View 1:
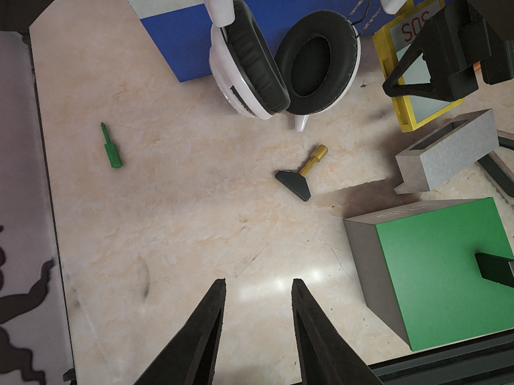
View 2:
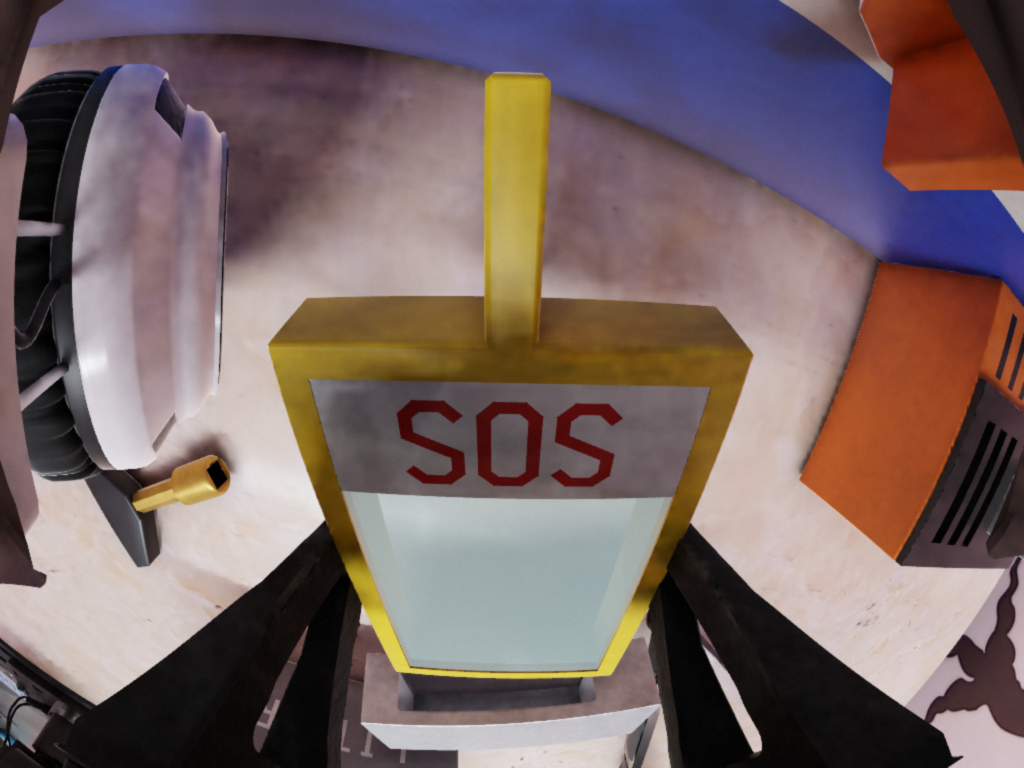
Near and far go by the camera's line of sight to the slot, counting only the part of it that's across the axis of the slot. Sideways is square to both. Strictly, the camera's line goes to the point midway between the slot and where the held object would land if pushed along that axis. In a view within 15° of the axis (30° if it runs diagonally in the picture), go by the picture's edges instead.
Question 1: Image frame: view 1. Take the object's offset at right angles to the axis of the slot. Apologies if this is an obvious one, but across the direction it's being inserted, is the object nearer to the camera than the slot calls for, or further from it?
further
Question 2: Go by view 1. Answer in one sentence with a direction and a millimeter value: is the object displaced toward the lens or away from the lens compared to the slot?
It is displaced 4.8 mm away from the lens.
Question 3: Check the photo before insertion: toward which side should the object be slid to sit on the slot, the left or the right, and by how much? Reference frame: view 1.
The right, 1.1 mm
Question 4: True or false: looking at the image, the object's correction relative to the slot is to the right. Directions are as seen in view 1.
True
